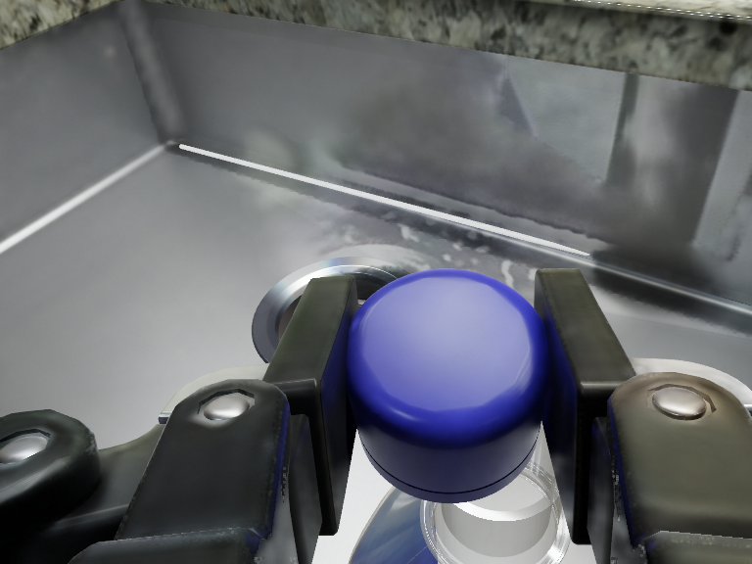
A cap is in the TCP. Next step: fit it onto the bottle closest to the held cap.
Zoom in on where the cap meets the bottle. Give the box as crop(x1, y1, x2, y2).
crop(270, 184, 650, 564)
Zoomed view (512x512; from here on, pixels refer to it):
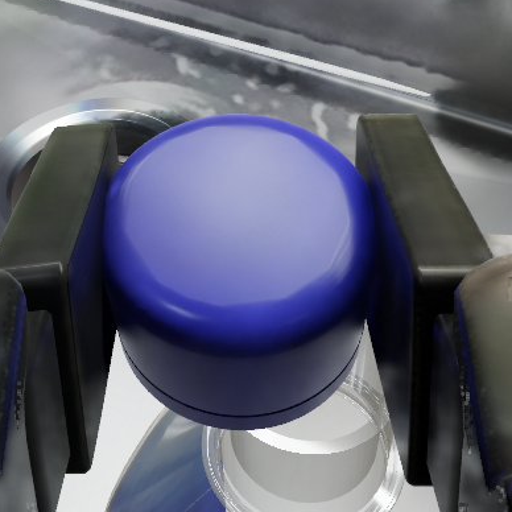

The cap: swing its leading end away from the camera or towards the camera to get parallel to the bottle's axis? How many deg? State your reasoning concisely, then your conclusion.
If it were straight, the cap would be seen about 36° from end-on
It's seen about 29° from end-on
Its upper end leans 36 - 29 = 7° towards the camera, so its leading end points away from the camera
=> Towards, 7°

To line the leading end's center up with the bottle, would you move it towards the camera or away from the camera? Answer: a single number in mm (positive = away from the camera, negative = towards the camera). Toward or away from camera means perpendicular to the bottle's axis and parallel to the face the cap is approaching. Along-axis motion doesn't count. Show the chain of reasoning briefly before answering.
Leading end at [238, 312], bottle at [306, 366]
Gap along the axis ≈ 15.5 mm
Pushed straight on, it lands at [241, 382]
Its miss has a component of 17.4 px towards the camera
Scale that way ≈ 6.45 px/mm
Offset = 17.4 / 6.45 = 2.7 mm
=> +2.7

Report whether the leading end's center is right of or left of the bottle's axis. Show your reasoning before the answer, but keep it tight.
Leading end at [238, 312], bottle at [306, 366]
Gap along the axis ≈ 15.5 mm
Pushed straight on, it lands at [241, 382]
Its miss has a component of 64.7 px left
Scale that way ≈ 7.46 px/mm
Offset = 64.7 / 7.46 = 8.7 mm
=> Left

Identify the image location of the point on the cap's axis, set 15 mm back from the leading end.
[235, 245]

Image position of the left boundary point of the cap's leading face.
[118, 308]

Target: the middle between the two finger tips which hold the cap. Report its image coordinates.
[233, 195]

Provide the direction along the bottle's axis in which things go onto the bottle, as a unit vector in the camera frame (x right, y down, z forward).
[0.10, 0.75, 0.66]

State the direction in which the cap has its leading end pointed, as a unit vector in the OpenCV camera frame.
[0.10, 0.65, 0.75]

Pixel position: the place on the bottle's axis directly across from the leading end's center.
[309, 296]

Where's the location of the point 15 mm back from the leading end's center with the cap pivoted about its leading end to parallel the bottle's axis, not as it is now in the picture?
[234, 231]
